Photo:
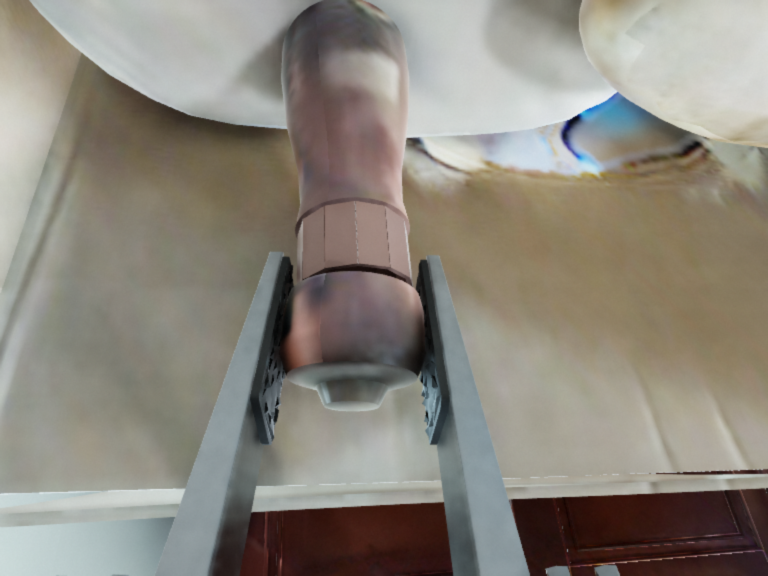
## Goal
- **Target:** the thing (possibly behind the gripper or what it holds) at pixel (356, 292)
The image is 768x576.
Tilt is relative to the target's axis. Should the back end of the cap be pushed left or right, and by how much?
Right, 4°
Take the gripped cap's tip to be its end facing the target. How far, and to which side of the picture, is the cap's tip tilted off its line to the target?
4° to the right
